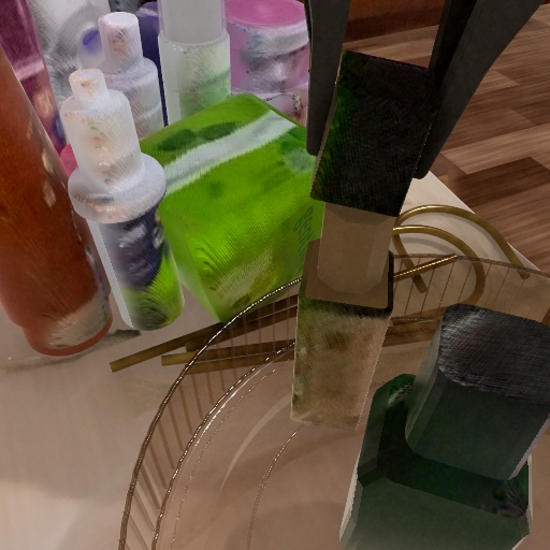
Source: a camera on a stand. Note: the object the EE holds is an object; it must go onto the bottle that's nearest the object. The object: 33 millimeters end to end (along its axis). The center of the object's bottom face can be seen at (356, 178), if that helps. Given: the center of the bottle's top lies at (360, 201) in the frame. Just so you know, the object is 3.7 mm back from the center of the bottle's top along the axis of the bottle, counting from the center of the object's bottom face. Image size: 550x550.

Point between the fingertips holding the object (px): (362, 167)
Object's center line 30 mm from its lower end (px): (384, 89)
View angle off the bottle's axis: 54.2°
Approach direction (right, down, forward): [-0.03, 0.71, 0.70]
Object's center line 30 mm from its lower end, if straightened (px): (370, 87)
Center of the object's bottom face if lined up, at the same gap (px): (362, 192)
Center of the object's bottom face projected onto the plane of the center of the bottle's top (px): (354, 188)
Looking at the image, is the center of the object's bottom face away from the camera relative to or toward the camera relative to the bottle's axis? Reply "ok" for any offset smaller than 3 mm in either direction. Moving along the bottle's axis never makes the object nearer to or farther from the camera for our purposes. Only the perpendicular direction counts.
Away
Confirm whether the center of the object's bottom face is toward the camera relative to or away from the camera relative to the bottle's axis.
Away
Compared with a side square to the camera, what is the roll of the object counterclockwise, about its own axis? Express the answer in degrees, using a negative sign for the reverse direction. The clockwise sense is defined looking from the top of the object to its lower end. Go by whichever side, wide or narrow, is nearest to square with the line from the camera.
7.5
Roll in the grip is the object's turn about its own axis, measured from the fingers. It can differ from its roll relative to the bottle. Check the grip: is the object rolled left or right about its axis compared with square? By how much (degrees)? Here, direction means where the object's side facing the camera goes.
Left, 0.3°
